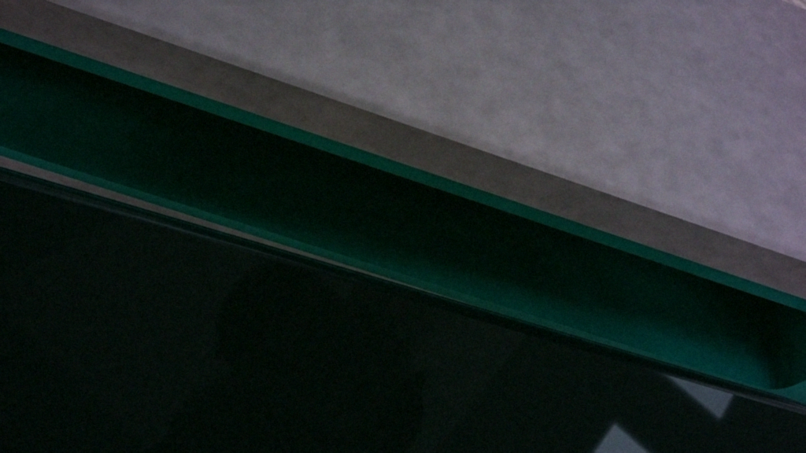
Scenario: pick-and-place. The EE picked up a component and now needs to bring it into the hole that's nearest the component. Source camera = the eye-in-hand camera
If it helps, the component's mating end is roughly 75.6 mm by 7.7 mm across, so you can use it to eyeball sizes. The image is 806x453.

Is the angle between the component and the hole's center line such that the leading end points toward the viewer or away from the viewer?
Away
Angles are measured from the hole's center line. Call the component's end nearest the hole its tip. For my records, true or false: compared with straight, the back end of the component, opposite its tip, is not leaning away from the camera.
True
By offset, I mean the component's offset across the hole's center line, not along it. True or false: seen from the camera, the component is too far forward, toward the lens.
True
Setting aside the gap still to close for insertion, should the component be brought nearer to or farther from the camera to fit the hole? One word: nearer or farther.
farther
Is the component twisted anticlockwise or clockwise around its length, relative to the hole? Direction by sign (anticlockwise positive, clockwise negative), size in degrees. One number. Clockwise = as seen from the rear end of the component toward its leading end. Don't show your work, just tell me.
1
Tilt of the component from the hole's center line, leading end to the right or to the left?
Left
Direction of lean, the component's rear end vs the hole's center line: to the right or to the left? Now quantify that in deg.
2° right
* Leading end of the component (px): (411, 306)
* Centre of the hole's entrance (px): (395, 228)
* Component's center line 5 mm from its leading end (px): (399, 371)
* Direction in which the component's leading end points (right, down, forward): [0.16, -0.77, 0.62]
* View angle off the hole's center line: 57°
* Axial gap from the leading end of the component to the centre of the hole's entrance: 0.9 cm
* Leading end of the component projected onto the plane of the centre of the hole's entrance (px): (434, 200)
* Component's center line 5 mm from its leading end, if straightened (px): (396, 373)
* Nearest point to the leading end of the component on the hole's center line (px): (370, 328)
